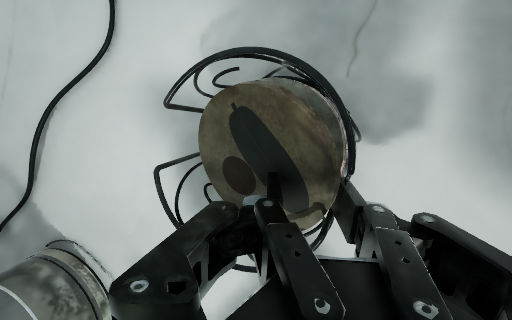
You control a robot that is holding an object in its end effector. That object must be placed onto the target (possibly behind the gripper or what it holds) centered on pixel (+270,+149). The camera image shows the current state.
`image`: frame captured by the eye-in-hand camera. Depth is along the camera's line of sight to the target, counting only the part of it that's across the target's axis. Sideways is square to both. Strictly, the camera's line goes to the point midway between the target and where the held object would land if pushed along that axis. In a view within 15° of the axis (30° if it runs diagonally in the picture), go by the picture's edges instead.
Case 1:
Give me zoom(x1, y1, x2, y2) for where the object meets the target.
zoom(130, 0, 440, 310)
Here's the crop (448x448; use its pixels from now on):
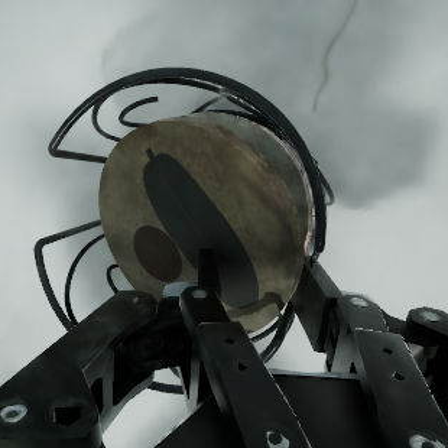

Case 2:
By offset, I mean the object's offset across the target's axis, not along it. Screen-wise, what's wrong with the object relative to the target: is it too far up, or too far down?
It's too far down on the screen.

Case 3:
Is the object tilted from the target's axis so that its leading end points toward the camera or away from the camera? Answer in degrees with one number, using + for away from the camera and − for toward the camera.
-21.3

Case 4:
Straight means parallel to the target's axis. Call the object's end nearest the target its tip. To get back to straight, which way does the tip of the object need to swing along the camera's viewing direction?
Away from the camera
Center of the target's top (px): [203, 216]
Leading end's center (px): [194, 230]
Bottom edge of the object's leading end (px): [250, 324]
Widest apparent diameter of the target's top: 203 px
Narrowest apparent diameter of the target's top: 192 px
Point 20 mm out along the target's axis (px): [190, 222]
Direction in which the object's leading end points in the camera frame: [0.56, -0.40, 0.72]
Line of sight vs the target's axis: 18.5°
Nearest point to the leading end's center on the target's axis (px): [189, 222]
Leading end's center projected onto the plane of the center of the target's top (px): [207, 223]
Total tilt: 22.1°
